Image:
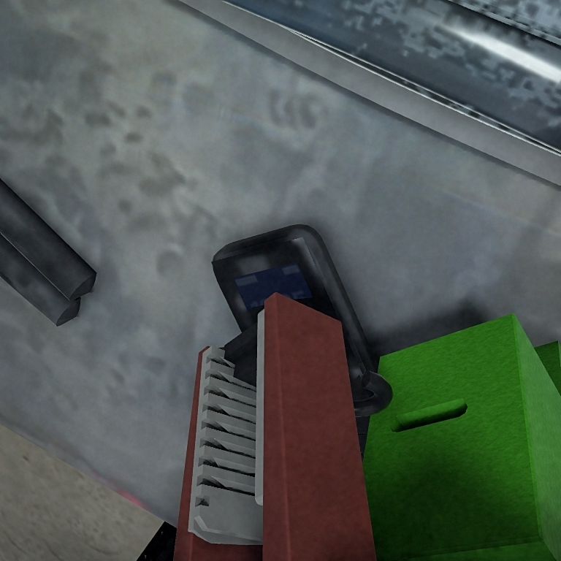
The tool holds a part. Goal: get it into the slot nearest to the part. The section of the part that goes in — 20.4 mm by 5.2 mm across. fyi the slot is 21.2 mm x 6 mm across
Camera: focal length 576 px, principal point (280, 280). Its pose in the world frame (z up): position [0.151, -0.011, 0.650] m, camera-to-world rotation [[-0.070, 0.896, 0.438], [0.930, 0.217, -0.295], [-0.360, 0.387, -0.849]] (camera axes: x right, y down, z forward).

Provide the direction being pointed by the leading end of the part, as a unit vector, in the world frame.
[0.53, 0.70, -0.47]

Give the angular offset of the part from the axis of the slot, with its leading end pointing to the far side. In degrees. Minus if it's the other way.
7.6

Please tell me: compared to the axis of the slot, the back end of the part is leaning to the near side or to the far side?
Near side

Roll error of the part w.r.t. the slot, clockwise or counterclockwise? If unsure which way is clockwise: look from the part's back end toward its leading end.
Clockwise

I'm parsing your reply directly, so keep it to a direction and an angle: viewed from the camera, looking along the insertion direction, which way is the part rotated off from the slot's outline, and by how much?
clockwise 3.8°

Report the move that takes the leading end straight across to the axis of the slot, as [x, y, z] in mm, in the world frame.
[-5.7, 7.6, -0.6]

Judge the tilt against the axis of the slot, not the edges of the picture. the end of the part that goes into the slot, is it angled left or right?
right

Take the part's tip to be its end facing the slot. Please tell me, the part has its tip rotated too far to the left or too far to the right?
Too far to the right.

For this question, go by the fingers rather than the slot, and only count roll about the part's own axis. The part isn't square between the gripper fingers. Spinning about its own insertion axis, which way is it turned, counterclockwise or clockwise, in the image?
clockwise

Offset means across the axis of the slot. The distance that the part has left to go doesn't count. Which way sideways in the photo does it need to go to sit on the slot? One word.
right

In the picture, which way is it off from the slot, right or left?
left

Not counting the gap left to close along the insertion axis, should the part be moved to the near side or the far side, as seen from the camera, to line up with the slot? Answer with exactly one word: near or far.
near

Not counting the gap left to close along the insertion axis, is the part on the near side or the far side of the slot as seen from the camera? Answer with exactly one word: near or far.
far

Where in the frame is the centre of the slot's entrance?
(427, 415)

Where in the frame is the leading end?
(381, 408)

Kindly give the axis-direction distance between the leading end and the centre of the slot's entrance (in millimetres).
7.0

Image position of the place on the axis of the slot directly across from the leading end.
(414, 397)

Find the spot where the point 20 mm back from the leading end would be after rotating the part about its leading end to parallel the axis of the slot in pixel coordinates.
(340, 352)

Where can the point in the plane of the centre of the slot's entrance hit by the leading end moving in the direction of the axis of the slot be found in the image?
(394, 426)
